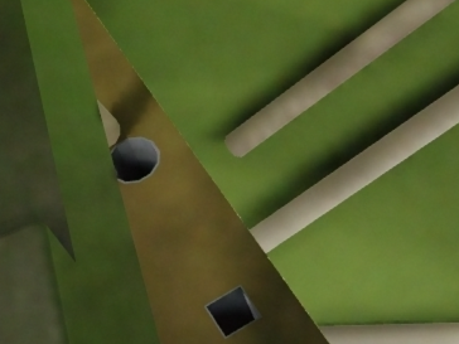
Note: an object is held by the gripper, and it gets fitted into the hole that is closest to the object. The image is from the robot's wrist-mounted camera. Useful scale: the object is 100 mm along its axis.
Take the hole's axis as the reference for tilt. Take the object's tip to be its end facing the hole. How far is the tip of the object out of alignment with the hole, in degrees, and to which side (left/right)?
9 degrees, right
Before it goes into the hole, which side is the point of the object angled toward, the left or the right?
It's angled toward the right.
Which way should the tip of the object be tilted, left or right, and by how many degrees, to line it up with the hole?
Left, 9 degrees
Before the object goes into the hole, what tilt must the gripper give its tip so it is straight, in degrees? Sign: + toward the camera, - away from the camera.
+9°
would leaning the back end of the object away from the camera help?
yes
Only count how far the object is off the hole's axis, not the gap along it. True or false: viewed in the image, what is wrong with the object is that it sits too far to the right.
False
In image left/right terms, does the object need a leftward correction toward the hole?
No
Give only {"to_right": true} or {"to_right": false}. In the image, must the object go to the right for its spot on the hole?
{"to_right": true}
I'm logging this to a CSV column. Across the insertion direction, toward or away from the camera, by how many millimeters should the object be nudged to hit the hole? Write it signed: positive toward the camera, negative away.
4.5
